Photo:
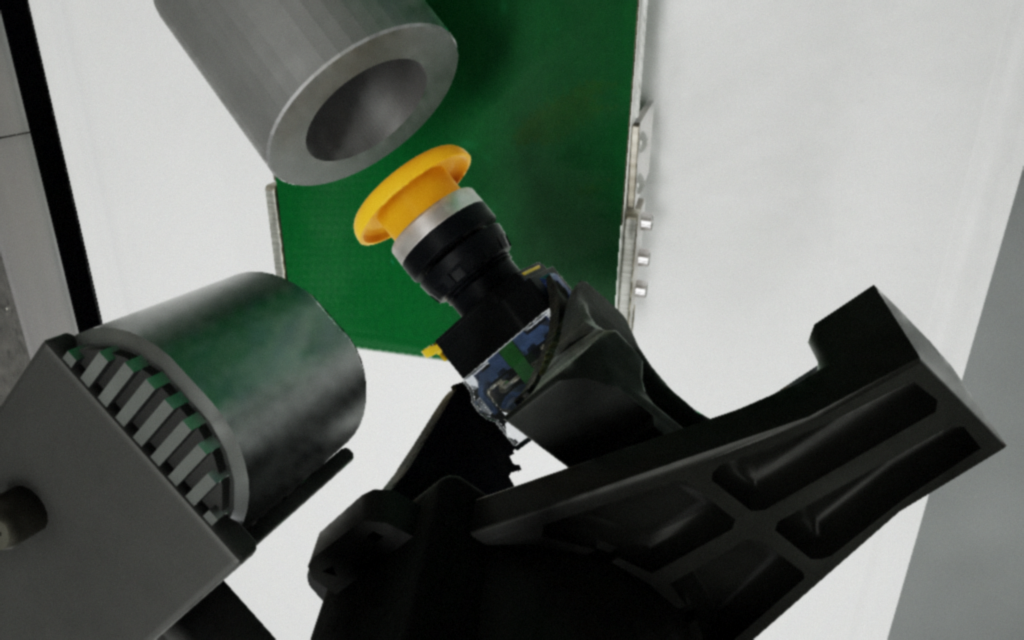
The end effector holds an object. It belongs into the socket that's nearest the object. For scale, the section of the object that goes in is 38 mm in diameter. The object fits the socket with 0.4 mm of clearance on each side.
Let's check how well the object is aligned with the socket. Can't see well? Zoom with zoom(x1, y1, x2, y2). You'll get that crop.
zoom(220, 0, 640, 420)
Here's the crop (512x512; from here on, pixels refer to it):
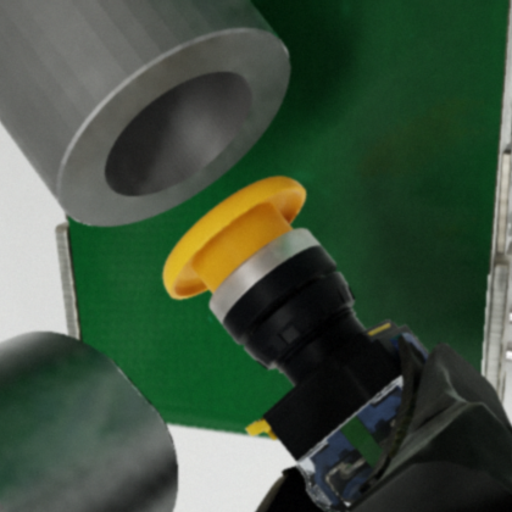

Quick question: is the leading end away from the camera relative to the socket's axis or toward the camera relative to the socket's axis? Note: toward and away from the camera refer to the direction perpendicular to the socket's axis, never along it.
away

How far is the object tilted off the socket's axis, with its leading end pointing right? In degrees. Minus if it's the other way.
-2

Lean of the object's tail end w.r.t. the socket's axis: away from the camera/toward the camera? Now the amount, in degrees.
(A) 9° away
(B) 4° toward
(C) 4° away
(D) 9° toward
C

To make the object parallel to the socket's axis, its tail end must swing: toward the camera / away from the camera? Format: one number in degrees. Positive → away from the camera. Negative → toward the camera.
-4

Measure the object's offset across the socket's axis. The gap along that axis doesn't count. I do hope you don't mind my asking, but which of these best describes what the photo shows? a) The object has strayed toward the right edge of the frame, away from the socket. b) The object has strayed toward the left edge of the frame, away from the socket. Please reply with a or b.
b
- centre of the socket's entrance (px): (180,137)
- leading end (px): (224,225)
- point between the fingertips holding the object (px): (392,423)
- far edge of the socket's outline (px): (202,167)
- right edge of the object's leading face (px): (285,175)
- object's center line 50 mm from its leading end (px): (363,400)
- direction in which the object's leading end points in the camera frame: [-0.62, -0.78, 0.07]

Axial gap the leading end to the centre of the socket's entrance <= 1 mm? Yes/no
no
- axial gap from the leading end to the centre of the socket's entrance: 21.4 mm
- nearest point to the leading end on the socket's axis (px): (236,210)
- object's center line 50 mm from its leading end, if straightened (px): (357,403)
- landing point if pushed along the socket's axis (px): (169,152)
